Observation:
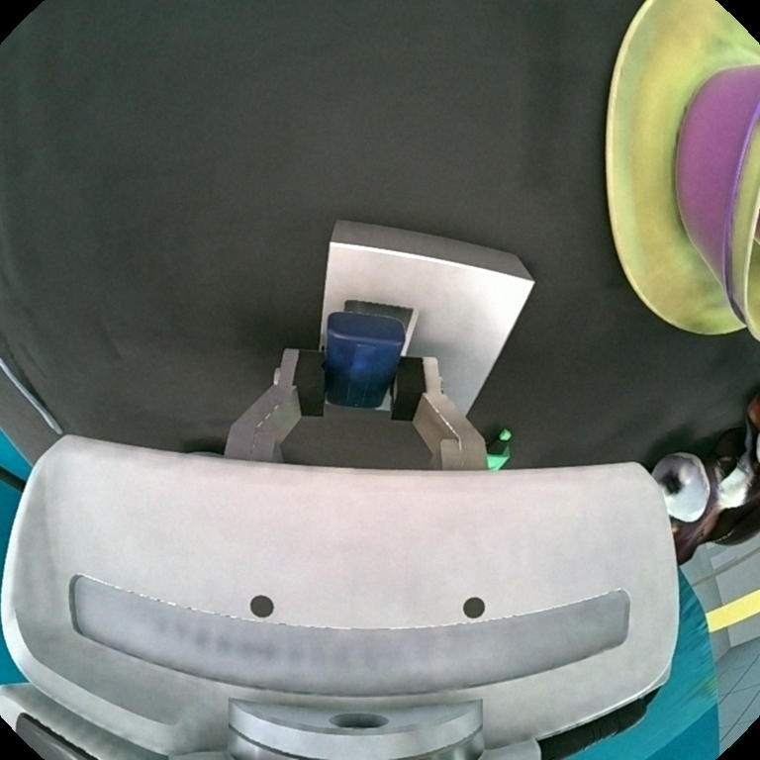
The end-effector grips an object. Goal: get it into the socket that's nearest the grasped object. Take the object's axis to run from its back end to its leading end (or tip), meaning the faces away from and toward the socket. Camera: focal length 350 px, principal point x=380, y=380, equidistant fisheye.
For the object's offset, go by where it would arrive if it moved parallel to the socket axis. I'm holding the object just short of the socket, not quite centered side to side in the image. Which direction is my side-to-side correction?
Rightward.
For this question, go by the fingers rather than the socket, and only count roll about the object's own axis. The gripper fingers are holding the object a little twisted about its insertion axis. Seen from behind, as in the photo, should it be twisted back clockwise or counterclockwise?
Counterclockwise
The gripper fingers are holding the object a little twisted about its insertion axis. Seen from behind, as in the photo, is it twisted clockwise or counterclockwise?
Clockwise
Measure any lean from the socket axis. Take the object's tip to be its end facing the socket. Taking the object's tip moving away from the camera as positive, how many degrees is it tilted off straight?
-5°
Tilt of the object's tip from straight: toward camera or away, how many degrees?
Toward, 5°
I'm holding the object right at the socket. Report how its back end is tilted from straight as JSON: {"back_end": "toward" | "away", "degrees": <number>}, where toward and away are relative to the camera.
{"back_end": "away", "degrees": 5}
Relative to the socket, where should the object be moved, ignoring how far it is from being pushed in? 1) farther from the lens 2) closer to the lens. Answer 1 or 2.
1
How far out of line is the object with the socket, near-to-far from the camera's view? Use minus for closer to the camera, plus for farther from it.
-3.4 mm
